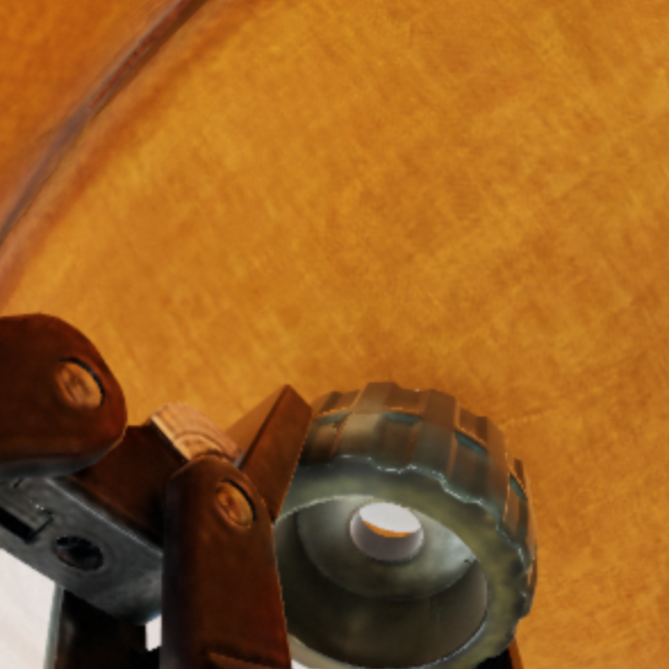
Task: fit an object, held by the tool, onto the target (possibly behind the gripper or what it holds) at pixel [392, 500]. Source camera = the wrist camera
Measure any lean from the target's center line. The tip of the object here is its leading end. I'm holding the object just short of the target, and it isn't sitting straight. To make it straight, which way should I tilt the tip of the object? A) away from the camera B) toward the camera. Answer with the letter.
B

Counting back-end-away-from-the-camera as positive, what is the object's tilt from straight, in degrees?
-3 degrees
